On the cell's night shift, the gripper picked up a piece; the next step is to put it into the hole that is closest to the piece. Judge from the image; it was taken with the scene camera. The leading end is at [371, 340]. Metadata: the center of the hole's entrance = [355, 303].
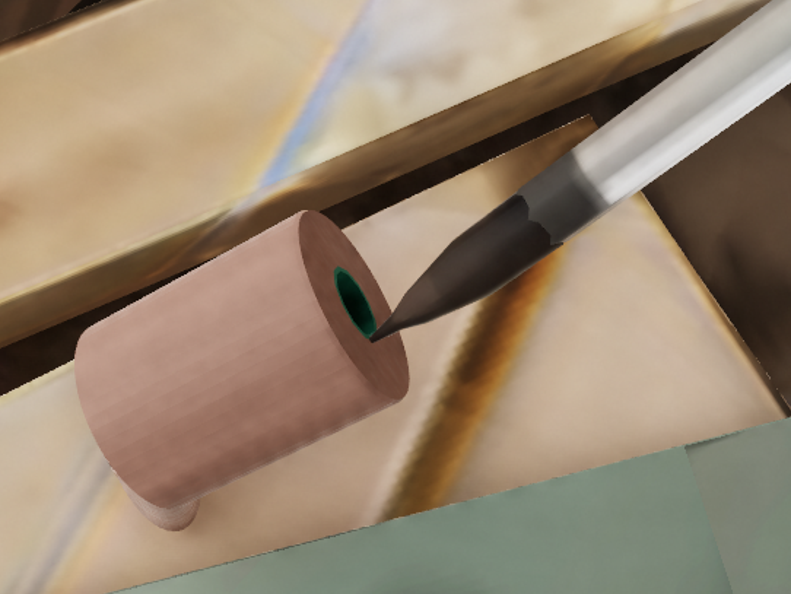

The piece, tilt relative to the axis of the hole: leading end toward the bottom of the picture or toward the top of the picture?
down

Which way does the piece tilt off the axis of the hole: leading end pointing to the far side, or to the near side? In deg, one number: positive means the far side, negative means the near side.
4

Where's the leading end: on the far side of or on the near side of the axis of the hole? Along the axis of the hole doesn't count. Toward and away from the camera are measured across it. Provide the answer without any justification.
near side

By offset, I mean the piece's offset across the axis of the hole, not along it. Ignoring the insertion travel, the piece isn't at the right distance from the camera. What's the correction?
Move it farther from the camera.

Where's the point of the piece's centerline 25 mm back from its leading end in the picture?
[543, 215]

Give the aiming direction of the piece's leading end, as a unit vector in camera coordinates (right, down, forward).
[-0.74, 0.57, 0.37]

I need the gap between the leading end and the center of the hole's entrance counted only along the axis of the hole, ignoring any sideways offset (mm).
2.1

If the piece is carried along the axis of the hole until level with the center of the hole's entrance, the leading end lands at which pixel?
[355, 348]

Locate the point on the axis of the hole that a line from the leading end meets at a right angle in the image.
[370, 296]
